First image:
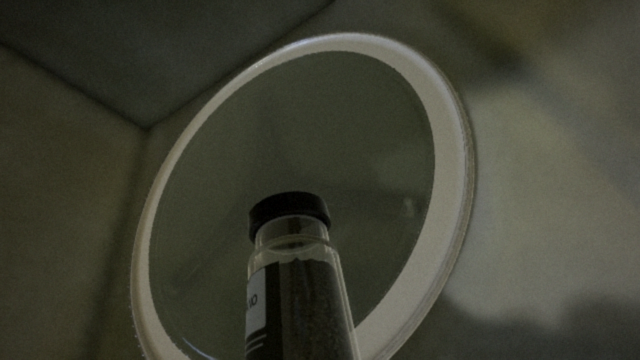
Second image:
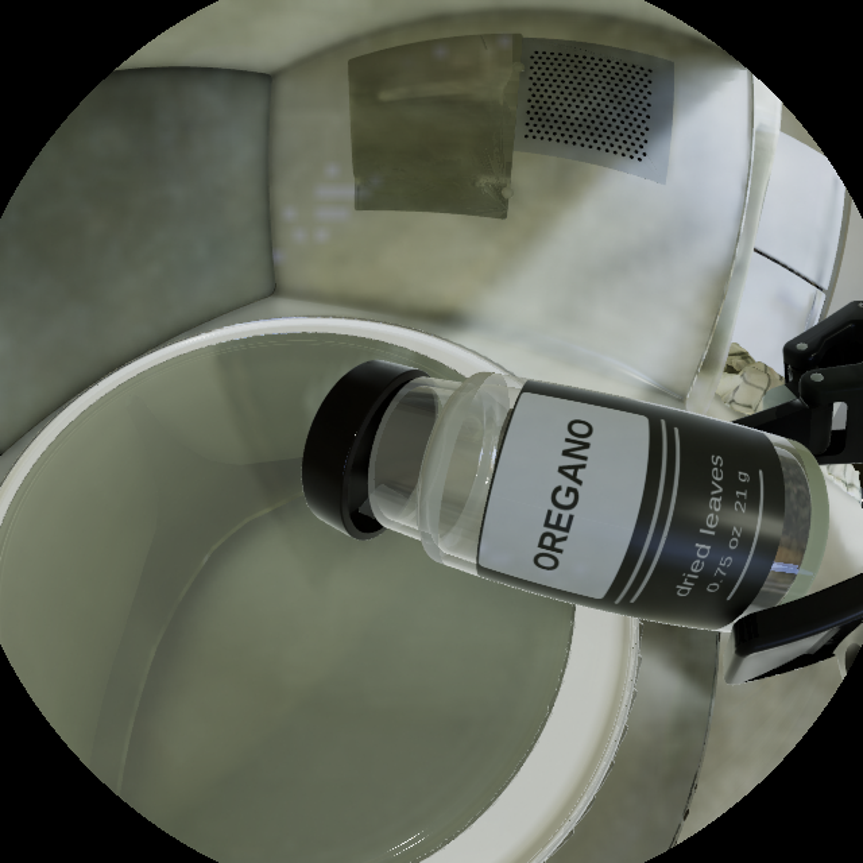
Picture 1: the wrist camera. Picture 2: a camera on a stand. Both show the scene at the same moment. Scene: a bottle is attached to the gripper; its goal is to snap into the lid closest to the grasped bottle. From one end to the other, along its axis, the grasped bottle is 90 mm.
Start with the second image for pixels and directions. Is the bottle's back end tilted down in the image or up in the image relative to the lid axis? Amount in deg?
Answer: Up, 5°
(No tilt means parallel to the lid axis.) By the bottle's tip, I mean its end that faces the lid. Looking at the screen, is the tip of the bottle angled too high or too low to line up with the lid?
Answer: Too low
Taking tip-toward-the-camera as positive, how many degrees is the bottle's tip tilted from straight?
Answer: -5 degrees
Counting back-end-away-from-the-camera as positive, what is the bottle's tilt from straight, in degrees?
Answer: -5 degrees
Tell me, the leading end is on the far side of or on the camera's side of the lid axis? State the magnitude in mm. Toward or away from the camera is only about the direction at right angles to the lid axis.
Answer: Camera's side, 0.5 mm
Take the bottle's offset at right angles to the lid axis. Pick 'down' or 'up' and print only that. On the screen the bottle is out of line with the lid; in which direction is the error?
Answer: up
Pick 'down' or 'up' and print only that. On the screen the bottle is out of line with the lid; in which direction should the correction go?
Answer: down
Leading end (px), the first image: [292, 236]
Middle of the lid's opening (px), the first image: [291, 232]
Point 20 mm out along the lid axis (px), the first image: [296, 267]
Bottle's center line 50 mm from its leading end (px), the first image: [301, 343]
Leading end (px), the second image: [414, 454]
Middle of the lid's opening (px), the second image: [398, 458]
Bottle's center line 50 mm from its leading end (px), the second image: [627, 507]
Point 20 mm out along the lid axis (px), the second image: [473, 487]
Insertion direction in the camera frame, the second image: [-0.89, -0.30, 0.34]
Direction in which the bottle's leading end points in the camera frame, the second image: [-0.89, -0.20, 0.41]
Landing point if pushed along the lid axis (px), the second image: [401, 449]
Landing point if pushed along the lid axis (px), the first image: [291, 230]
